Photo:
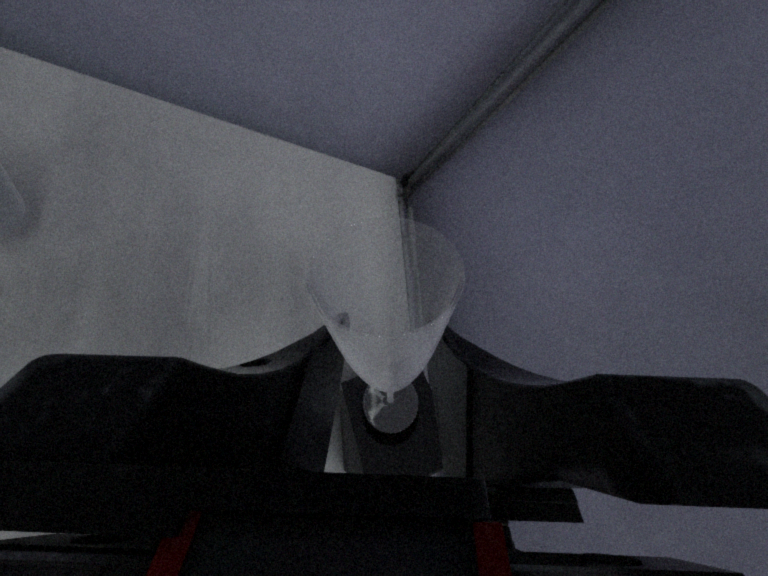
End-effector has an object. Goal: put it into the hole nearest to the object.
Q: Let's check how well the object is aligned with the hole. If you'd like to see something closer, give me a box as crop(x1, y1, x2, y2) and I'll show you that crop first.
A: crop(260, 250, 520, 510)
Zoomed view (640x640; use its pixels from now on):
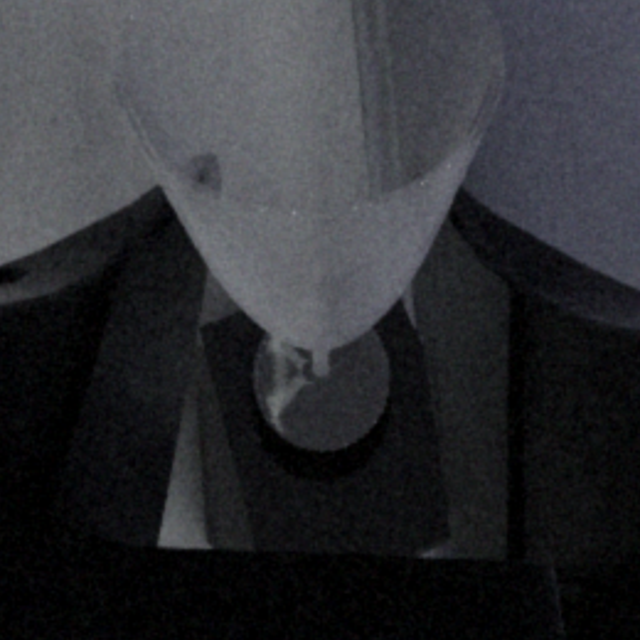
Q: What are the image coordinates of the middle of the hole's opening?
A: (320, 398)
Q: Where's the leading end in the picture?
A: (321, 372)
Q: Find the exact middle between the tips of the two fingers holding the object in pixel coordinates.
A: (313, 152)
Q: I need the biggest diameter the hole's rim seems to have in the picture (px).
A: 153
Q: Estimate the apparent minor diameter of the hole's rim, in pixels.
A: 139
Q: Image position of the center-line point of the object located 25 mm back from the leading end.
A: (320, 357)
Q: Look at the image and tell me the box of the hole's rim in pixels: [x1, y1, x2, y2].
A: [250, 327, 390, 480]
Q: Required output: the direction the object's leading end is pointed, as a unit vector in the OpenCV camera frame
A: [0.03, 0.60, 0.80]
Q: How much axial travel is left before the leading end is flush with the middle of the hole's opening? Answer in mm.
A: Can't tell exactly from nearly end-on: about 0 to 26 mm. A side view would settle it.
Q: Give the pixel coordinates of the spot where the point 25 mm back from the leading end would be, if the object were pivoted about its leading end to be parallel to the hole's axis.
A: (320, 353)
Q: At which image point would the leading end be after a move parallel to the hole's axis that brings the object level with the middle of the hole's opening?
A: (321, 374)
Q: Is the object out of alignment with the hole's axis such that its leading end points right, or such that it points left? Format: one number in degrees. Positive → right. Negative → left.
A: +0.3
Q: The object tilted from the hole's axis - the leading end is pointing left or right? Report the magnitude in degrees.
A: 0.3 degrees right
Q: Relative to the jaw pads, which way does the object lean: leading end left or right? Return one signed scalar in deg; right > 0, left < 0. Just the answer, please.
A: +1.5
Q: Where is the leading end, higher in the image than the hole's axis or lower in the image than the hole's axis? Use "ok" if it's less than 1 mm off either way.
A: Higher
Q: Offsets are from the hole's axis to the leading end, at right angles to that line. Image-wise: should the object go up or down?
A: Down
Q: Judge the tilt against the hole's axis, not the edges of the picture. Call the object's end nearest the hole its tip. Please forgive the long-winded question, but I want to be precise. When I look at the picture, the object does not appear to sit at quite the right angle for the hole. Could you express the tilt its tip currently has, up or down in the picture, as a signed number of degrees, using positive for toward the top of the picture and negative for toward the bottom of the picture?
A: +3.3°
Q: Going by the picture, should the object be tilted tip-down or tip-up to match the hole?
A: tip-down
